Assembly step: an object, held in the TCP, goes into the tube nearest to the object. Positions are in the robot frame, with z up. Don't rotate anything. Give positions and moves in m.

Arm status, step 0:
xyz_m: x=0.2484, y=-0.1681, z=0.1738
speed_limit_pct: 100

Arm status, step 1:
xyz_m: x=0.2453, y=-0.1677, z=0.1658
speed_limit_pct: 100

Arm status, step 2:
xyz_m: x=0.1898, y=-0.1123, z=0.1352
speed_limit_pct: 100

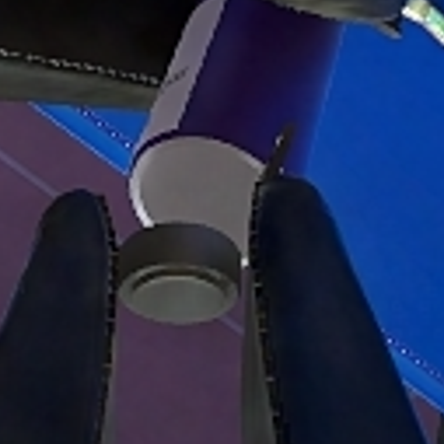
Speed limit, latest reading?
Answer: 100%
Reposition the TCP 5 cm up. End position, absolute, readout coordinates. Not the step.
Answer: x=0.1898, y=-0.1123, z=0.1852
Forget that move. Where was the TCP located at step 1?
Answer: x=0.2453, y=-0.1677, z=0.1658
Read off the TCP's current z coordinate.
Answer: 0.1352 m
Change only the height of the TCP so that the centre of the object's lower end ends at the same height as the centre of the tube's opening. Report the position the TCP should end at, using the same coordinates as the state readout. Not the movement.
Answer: x=0.1898, y=-0.1123, z=0.1304
